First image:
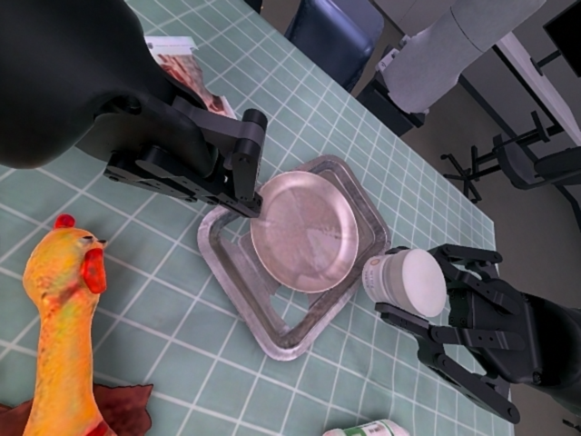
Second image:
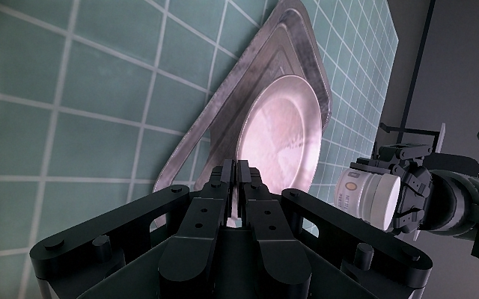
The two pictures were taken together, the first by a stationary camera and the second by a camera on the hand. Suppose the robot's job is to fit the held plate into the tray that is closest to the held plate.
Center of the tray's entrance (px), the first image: [315, 234]
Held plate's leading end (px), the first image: [306, 229]
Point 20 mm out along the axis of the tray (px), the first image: [324, 231]
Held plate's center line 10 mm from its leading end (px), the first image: [310, 227]
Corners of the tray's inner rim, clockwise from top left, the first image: [198, 227], [335, 156], [390, 239], [285, 359]
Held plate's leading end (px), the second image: [276, 153]
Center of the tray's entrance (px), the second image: [274, 141]
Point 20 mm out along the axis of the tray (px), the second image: [290, 144]
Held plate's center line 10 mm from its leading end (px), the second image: [285, 155]
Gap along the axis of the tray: 21.1 mm
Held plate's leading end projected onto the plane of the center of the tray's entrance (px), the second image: [258, 149]
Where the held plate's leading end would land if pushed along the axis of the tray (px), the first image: [298, 232]
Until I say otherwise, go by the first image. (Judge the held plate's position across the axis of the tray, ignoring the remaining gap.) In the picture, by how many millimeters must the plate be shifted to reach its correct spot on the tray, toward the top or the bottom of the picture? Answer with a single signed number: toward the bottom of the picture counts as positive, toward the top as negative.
+11.1 mm
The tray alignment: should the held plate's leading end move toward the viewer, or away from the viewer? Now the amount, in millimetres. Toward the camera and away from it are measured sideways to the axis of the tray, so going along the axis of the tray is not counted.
Away, 23.6 mm
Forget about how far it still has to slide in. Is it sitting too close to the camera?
Yes
